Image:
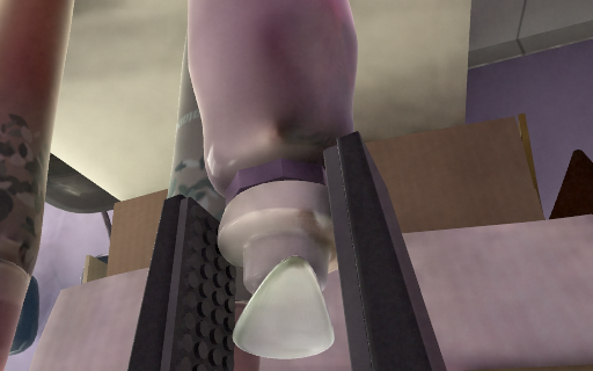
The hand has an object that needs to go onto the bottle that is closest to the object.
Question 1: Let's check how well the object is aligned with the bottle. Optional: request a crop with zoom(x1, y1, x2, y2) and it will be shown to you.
zoom(130, 60, 430, 360)
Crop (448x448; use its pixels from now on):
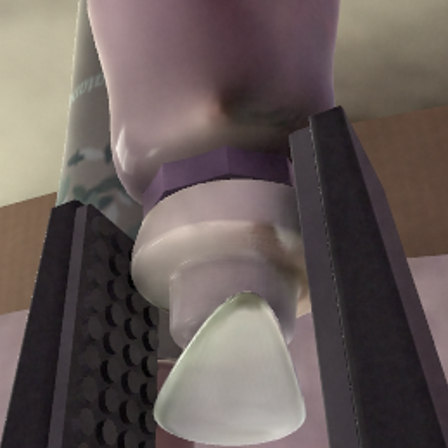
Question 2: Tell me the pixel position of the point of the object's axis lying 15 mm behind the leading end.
[240, 327]
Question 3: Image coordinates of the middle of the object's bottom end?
[241, 238]
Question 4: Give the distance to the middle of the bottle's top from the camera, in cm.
10.7 cm
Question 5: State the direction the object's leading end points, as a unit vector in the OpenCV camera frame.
[0.00, -0.78, 0.63]
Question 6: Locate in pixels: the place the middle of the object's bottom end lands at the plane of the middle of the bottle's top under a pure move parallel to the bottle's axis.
[238, 209]
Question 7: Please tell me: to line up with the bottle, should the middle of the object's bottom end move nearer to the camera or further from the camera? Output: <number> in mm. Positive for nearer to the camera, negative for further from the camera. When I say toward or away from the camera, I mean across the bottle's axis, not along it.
-2.1
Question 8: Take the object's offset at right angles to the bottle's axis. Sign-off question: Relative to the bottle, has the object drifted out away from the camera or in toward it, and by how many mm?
In toward the camera, 2.1 mm
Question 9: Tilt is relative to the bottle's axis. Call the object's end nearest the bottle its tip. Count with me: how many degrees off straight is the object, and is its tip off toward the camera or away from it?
10 degrees, away from the camera.
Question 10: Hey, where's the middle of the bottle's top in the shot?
[227, 216]
